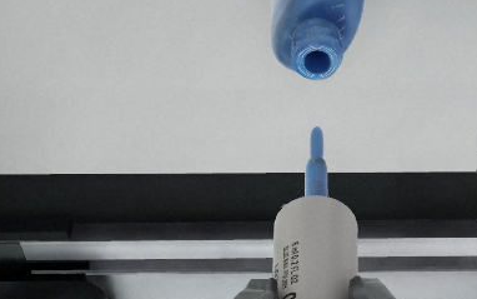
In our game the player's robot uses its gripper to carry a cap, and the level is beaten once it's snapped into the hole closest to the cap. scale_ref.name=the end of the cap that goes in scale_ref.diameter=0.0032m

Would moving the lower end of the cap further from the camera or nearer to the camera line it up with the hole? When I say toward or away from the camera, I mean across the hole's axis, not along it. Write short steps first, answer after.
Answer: Leading end at (316, 128), hole at (317, 62)
Gap along the axis ≈ 18.5 mm
Pushed straight in, it lands at (316, 83)
Its miss has a component of 20.5 px further from the camera
Scale that way ≈ 3.5 px/mm
Offset = 20.5 / 3.5 = 5.9 mm
Final answer: Nearer
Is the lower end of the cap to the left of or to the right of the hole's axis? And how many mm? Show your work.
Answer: Leading end at (316, 128), hole at (317, 62)
Gap along the axis ≈ 18.5 mm
Pushed straight in, it lands at (316, 83)
Its miss has a component of 0.5 px to the left
Scale that way ≈ 4.08 px/mm
Offset = 0.5 / 4.08 = 0.1 mm
Final answer: Left, 0.1 mm
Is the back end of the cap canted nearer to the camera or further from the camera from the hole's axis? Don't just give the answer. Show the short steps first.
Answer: Leading end at (316, 128)
50 mm back along its center line: (315, 283)
If it were straight, that would be at (317, 290)
The difference has a component of 7.1 px nearer to the camera
At about 3.57 px/mm, that's 7.1 / 3.57 = 2.0 mm
Its back end leans asin(2.0 / 50) = 2° that way, so its leading end points further from the camera
Final answer: Nearer
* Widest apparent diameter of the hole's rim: 25 px
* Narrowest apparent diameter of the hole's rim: 22 px
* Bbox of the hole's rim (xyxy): [304, 51, 330, 73]
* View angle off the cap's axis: 35°
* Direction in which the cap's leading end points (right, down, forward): [0.00, -0.68, 0.73]
